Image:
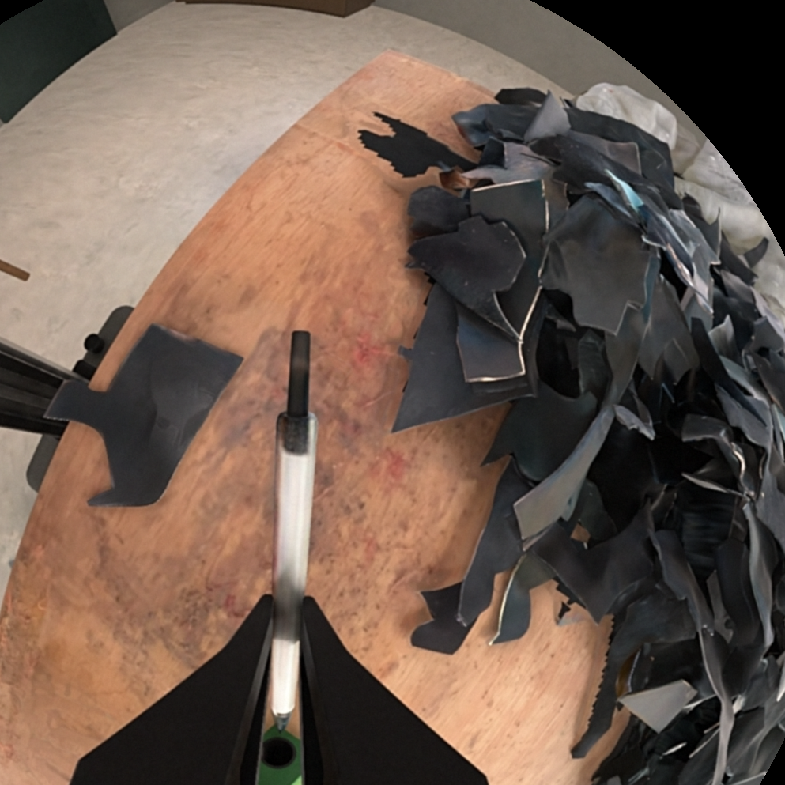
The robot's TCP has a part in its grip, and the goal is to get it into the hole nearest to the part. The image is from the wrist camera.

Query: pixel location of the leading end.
[280, 733]
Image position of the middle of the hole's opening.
[277, 752]
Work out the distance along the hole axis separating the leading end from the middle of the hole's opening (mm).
4.4 mm
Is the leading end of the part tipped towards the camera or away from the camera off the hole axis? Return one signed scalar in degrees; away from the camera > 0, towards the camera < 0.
-1
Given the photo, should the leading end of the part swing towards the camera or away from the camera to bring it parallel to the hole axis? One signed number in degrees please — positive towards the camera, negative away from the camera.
-1
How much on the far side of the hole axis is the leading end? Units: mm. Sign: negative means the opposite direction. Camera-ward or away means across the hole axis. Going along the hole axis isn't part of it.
7.5
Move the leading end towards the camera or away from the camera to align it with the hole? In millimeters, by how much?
Towards, 7.5 mm
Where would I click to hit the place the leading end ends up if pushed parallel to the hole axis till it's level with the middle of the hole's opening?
[280, 738]
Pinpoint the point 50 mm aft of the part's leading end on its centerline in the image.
[284, 663]
